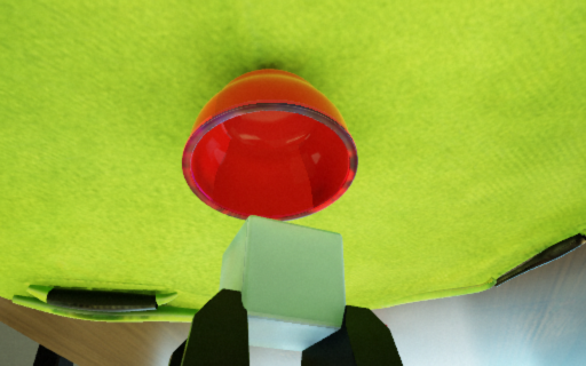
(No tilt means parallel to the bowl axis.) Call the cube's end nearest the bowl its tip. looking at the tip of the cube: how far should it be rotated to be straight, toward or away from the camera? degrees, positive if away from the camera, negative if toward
+7.2°
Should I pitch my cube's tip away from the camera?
Yes.
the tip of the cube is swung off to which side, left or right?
right
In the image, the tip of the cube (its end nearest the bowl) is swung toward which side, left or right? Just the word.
right
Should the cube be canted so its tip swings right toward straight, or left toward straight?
Left
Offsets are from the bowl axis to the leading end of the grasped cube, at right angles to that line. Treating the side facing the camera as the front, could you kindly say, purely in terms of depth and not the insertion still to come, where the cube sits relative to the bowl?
Behind it
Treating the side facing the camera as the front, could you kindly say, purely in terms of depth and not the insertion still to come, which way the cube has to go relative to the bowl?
Toward the front
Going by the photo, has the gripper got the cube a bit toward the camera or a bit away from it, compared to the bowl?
A bit away from the camera, 7 mm.
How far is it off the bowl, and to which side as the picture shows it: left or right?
2 mm to the right
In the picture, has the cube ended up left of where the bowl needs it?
No
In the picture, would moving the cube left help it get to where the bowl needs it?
Yes
